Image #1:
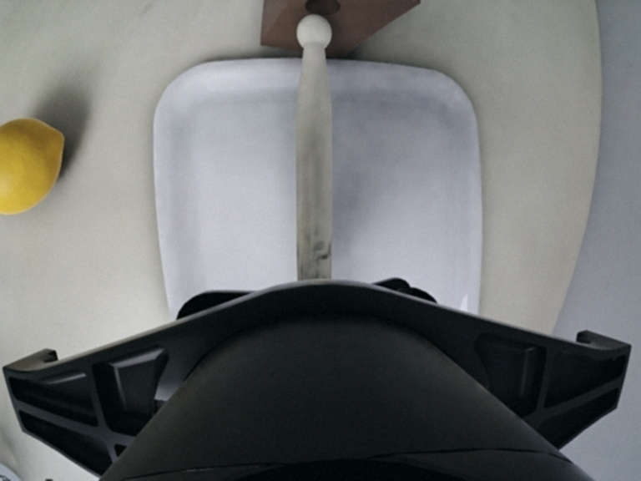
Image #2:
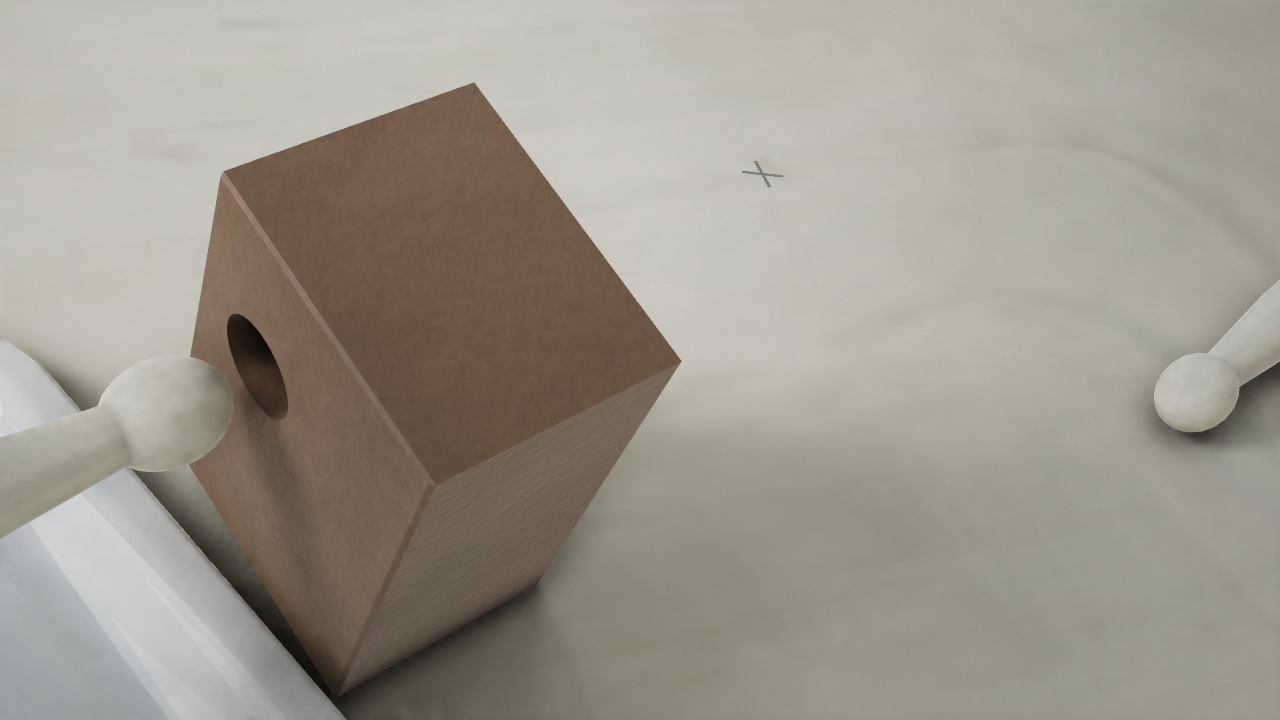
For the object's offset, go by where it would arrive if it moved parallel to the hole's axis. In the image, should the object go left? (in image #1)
No

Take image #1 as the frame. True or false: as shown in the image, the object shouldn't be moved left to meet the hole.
True

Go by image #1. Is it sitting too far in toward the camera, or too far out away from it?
Too far out away from it

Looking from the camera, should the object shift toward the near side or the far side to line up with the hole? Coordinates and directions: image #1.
Near side
